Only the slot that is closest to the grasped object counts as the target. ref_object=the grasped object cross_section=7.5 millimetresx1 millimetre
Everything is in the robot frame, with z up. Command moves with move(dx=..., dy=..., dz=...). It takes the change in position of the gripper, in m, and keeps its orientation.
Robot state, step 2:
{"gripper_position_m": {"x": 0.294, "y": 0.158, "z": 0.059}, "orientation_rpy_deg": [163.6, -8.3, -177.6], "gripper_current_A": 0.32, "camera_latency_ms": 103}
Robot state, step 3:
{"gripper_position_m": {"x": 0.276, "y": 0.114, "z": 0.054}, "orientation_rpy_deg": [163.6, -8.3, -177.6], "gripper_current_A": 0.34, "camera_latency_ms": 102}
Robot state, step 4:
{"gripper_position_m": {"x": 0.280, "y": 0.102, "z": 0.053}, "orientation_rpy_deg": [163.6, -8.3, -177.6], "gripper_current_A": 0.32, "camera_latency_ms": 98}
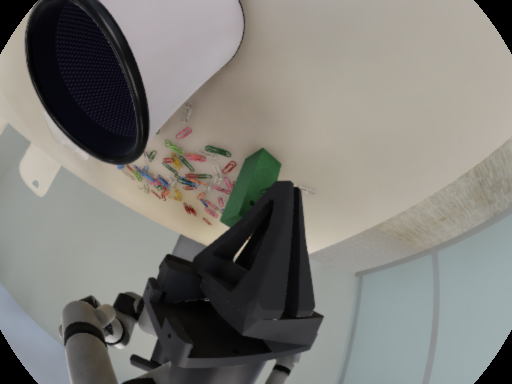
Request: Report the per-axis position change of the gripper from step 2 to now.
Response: {"x": -0.014, "y": -0.056, "z": -0.006}

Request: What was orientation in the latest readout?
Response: [163.6, -8.3, -177.6]

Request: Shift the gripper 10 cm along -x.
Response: move(dx=-0.100, dy=0.000, dz=0.000)
